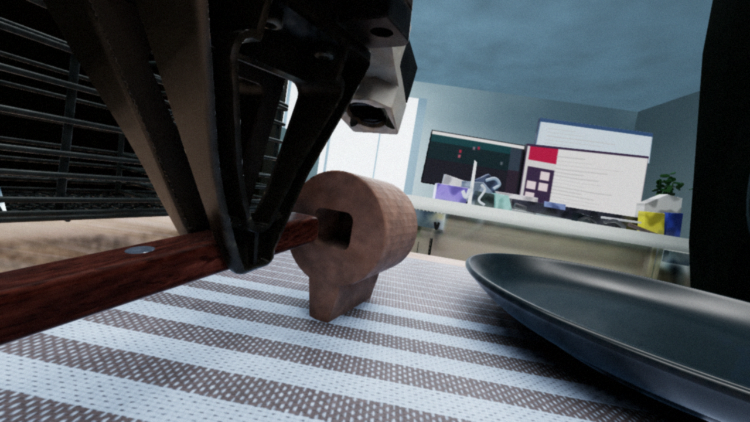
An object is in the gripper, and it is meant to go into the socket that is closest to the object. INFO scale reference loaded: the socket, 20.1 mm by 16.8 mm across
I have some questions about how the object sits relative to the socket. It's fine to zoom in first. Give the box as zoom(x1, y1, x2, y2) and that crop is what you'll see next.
zoom(170, 80, 410, 320)
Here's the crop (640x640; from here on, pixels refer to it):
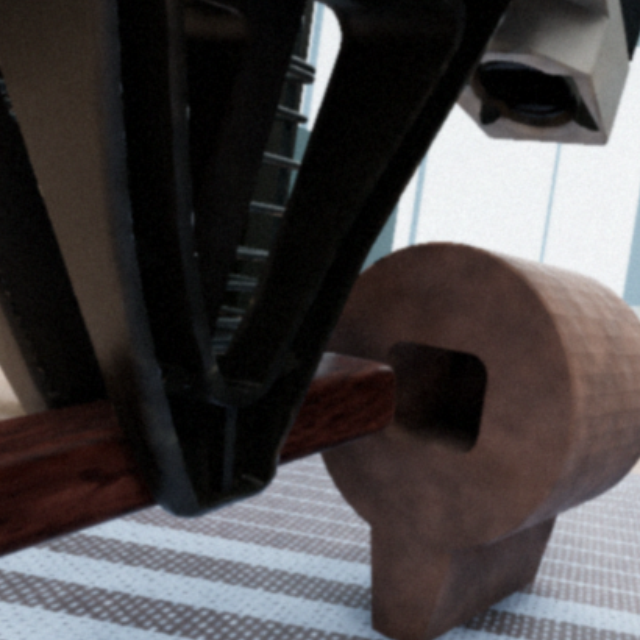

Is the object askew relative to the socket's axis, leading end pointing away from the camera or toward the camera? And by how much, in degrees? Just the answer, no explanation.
2° toward

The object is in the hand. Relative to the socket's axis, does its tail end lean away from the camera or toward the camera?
away

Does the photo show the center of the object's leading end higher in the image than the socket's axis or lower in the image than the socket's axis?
higher

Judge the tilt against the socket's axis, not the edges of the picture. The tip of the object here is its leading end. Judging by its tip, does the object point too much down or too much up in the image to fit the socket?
up

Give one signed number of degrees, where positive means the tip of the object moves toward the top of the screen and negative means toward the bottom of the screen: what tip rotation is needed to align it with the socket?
-8

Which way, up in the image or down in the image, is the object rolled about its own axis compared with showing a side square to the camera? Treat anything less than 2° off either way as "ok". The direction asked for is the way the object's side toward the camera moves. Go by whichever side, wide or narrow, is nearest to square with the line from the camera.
down

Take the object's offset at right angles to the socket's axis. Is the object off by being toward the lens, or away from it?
Away from the lens, 5.8 mm.

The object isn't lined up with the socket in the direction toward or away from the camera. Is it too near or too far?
Too far
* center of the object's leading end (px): (362, 389)
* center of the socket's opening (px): (430, 396)
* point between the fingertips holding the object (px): (163, 486)
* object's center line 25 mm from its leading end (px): (242, 422)
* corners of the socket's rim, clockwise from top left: (389, 337), (490, 357), (474, 459), (374, 433)
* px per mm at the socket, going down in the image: 6.0
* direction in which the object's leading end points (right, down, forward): [0.43, -0.13, 0.89]
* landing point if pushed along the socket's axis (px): (401, 387)
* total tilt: 8°
